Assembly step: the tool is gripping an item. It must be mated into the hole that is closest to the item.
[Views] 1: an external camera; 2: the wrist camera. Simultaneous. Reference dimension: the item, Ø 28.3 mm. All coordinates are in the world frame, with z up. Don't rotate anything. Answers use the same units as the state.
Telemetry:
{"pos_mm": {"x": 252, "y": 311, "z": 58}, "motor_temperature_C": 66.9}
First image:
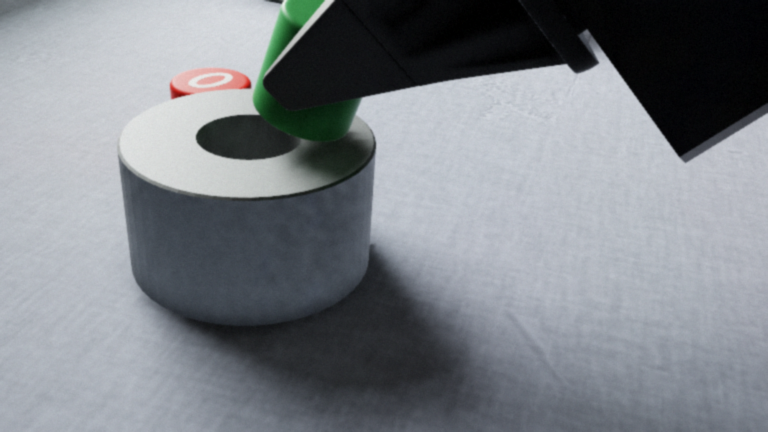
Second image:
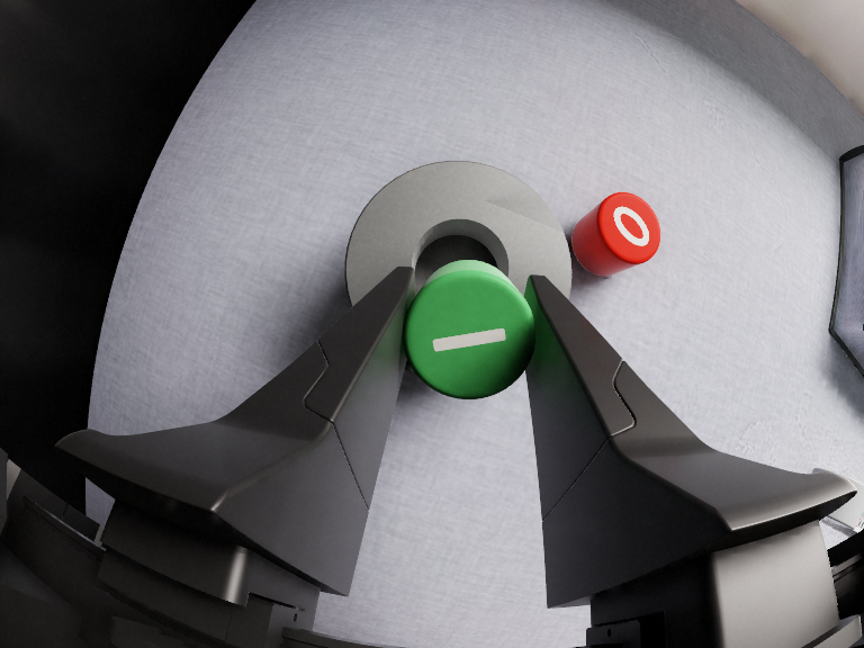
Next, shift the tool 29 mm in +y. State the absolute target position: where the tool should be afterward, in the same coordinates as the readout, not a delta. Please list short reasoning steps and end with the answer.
Now at {"x": 252, "y": 311, "z": 58}
Move by {"x": 0, "y": 29, "z": 0}
x: 252 + 0 = 252
y: 311 + 29 = 340
z: 58 + 0 = 58
Answer: {"x": 252, "y": 340, "z": 58}
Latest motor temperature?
66.9 C
